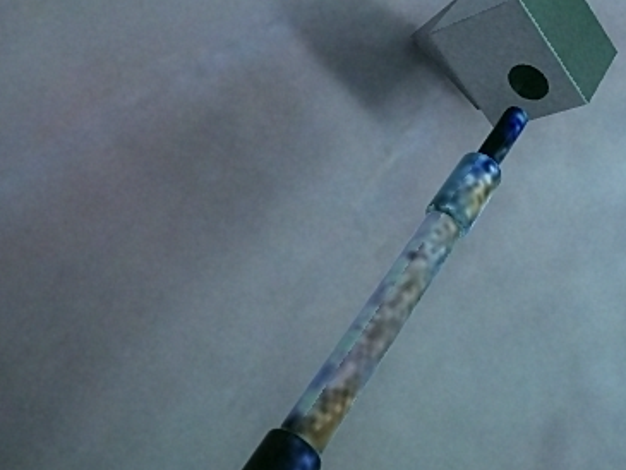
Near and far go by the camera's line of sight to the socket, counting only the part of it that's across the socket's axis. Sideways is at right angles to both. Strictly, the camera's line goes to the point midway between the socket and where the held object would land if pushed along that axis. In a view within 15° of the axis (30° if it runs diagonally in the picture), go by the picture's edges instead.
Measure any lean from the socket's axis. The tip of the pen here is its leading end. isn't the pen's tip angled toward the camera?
yes
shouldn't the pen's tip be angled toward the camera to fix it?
no
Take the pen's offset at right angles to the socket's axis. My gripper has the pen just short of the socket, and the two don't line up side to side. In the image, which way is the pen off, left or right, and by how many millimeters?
Right, 2.2 mm
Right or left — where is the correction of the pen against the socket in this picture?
Left
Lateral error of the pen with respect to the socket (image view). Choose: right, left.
Right
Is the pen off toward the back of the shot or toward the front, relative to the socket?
Toward the front
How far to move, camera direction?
3.2 mm away from the camera.
